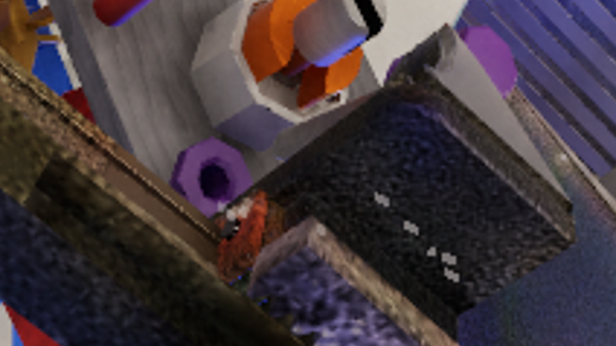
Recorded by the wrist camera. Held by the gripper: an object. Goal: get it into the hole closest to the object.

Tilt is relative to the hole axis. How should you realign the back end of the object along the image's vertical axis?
Tilt it up
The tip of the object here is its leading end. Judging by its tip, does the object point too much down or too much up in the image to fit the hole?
up
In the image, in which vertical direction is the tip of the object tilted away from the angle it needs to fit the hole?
Up
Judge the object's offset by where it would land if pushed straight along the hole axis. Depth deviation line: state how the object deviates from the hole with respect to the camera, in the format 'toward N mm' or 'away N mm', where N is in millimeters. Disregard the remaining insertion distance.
away 2 mm
